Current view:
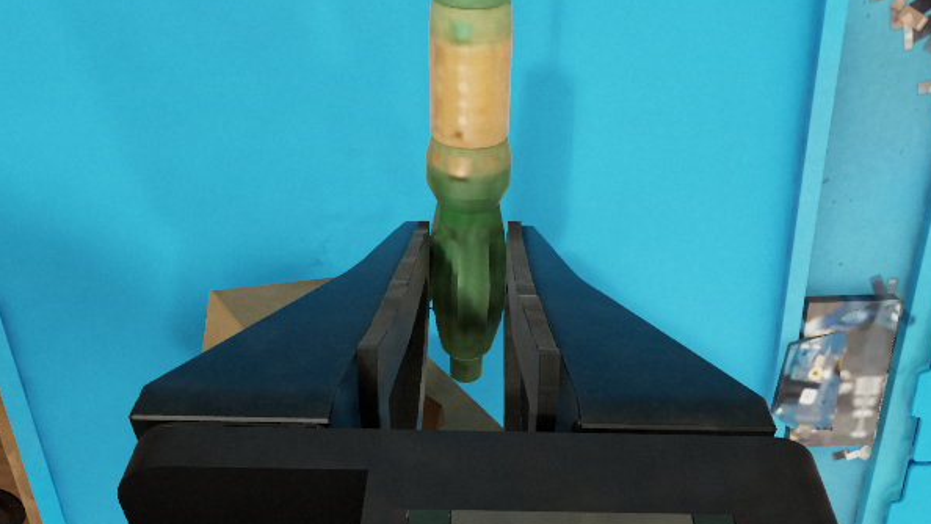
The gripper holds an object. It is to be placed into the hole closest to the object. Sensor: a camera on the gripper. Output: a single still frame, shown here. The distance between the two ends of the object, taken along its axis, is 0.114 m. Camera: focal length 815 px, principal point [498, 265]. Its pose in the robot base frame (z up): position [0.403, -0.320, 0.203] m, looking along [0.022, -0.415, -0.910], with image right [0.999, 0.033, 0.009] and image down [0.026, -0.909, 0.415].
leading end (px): [466, 373]
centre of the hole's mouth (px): [406, 410]
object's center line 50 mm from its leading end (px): [469, 154]
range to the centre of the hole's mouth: 17.8 cm
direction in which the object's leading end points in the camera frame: [-0.03, 0.84, 0.54]
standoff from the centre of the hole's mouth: 11.9 mm
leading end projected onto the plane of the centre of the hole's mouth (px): [452, 419]
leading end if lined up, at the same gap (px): [418, 364]
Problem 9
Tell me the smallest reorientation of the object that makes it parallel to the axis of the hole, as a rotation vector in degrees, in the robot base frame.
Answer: [-8, 2, -13]
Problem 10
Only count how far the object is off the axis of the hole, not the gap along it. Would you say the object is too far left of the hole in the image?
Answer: No
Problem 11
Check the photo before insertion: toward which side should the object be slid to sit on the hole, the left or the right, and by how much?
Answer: The left, 10.1 mm
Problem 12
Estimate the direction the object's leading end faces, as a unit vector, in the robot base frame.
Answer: [0.00, -0.99, -0.14]
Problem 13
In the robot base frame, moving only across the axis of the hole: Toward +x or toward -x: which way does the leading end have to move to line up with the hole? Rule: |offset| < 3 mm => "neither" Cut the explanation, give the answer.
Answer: -x
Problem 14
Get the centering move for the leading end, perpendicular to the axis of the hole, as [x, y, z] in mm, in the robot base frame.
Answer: [-9.9, 2.2, 0.5]
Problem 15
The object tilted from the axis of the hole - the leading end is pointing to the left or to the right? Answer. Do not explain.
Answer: right
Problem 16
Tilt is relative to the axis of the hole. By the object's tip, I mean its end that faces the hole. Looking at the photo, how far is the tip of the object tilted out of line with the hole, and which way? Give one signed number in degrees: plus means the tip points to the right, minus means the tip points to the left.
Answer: 12°
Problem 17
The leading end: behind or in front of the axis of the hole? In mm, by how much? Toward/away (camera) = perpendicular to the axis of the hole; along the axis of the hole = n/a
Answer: behind, 1.4 mm
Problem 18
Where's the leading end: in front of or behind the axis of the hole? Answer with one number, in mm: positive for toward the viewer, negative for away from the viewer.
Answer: -1.4
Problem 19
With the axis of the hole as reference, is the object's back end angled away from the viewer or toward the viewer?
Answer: toward
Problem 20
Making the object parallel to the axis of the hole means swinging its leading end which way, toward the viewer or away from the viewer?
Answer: toward
